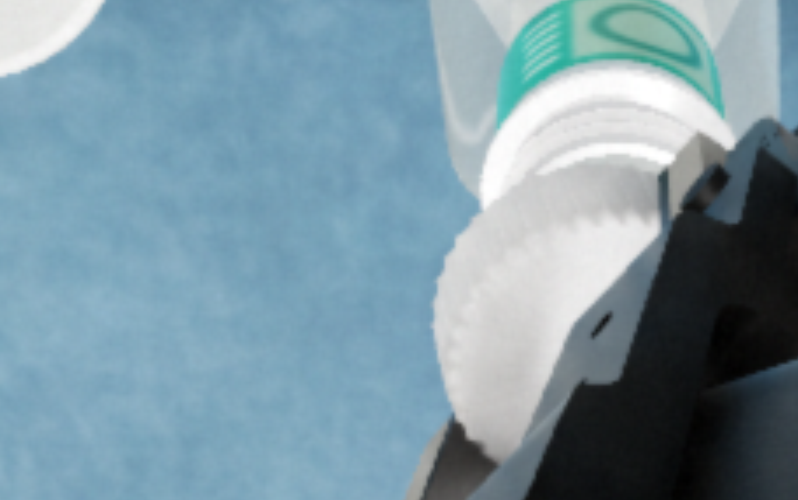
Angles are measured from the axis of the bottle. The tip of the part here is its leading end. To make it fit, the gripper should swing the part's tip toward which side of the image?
Right
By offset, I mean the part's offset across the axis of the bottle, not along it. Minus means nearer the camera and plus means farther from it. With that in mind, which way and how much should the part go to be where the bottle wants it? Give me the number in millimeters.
+5 mm
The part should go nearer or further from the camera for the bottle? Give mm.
Further, 5 mm.
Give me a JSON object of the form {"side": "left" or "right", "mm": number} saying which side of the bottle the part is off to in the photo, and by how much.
{"side": "left", "mm": 4}
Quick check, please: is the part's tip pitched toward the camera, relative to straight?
No
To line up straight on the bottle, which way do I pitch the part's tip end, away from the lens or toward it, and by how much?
Toward the lens, 3°
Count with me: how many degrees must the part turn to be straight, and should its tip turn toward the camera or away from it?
3 degrees, toward the camera.
